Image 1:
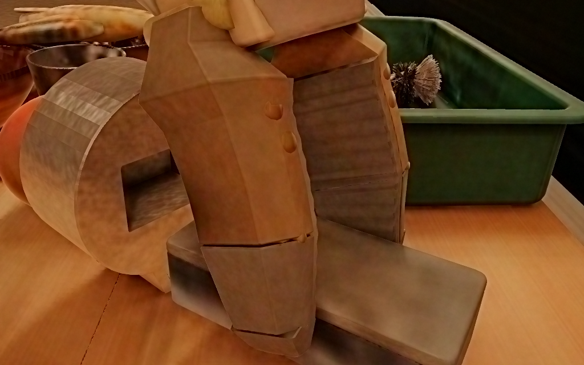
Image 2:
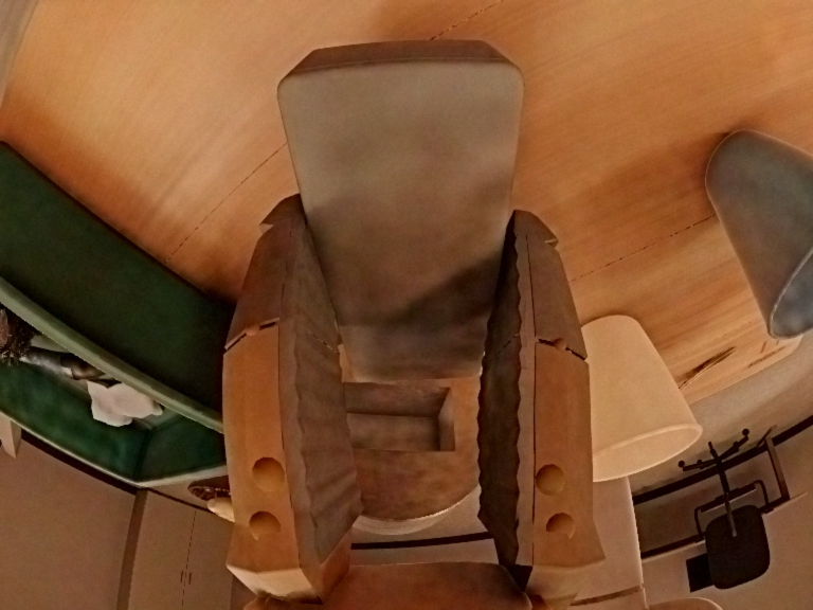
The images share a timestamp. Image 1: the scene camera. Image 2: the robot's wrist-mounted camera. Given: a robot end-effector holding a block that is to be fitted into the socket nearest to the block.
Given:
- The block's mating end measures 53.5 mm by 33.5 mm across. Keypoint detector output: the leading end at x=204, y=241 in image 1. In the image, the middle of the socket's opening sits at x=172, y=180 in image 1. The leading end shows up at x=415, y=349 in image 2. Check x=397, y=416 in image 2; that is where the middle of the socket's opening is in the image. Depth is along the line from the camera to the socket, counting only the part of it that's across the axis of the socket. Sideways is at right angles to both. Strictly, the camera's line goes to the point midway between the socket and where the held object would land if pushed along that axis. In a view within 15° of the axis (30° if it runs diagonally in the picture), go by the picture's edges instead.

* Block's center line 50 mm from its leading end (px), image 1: x=295, y=278
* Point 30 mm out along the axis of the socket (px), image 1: x=214, y=202
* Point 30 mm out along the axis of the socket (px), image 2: x=403, y=386
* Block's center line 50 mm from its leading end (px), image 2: x=411, y=267
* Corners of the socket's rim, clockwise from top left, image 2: x=343, y=381, x=451, y=387, x=455, y=451, x=336, y=446
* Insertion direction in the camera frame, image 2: [-0.10, 0.66, 0.74]
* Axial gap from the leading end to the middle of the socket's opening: 28.5 mm
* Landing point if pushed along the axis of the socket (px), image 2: x=409, y=381
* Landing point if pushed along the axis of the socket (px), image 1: x=166, y=219
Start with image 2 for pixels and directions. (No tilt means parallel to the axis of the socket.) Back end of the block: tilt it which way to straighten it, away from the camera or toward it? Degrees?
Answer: Away from the camera, 2°
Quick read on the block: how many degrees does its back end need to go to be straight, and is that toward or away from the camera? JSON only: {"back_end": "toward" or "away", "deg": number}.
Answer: {"back_end": "away", "deg": 2}
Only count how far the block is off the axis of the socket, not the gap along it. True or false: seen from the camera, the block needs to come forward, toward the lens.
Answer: True
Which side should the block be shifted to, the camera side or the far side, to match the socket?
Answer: The camera side, 20.7 mm.
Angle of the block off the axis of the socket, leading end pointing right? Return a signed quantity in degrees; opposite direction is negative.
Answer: +8
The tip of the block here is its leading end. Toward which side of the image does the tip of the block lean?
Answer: Right
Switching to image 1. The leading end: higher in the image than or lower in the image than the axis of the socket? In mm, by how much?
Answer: Lower, 18.3 mm
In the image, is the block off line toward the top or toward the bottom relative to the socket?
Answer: Toward the bottom
